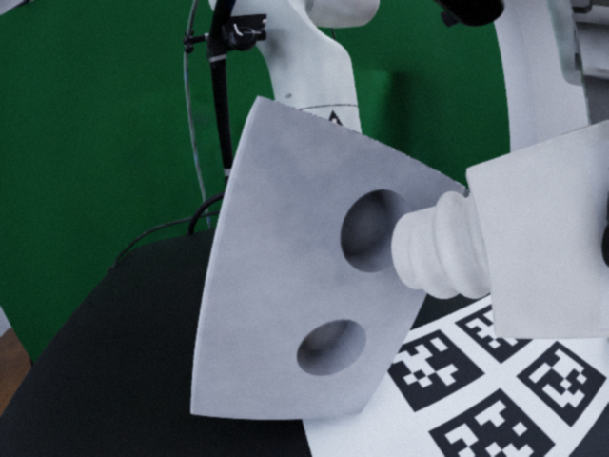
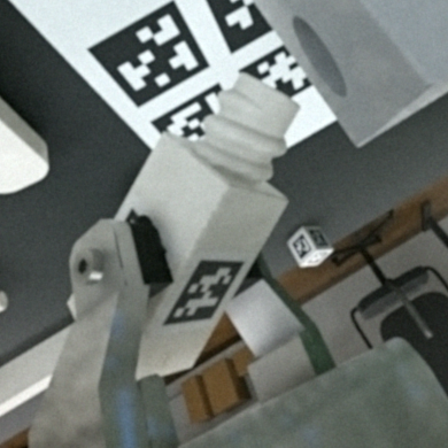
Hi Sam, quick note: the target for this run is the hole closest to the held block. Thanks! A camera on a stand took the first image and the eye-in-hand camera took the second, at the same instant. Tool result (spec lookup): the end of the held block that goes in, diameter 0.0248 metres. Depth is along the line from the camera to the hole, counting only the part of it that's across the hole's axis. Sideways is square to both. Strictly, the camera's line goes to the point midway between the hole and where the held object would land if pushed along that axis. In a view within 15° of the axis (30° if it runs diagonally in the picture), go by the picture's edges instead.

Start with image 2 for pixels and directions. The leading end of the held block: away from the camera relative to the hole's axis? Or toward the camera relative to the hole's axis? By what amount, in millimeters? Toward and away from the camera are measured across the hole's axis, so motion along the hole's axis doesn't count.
away, 1.7 mm

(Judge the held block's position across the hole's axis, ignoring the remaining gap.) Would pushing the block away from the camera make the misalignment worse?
Yes

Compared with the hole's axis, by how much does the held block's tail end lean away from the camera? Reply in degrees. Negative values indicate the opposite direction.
0

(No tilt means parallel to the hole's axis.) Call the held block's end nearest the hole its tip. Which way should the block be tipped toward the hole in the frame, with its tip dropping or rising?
dropping

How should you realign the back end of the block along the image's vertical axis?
Tilt it up
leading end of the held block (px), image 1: (415, 250)
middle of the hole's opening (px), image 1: (379, 232)
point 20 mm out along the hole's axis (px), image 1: (420, 254)
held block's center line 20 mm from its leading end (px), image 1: (484, 240)
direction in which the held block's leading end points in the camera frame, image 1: [-0.50, 0.16, 0.85]
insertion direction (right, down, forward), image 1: [-0.28, -0.26, 0.93]
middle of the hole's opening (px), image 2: (318, 57)
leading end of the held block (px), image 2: (271, 89)
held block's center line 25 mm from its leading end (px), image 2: (228, 164)
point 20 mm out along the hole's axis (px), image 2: (258, 95)
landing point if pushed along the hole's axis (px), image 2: (318, 59)
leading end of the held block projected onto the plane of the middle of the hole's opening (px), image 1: (383, 234)

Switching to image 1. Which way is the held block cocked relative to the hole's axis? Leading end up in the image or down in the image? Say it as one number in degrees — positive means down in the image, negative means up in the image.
28

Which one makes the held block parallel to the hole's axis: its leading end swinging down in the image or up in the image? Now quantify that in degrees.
up, 28°

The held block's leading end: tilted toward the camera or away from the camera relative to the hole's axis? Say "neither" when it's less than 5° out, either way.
neither

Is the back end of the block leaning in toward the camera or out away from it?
away
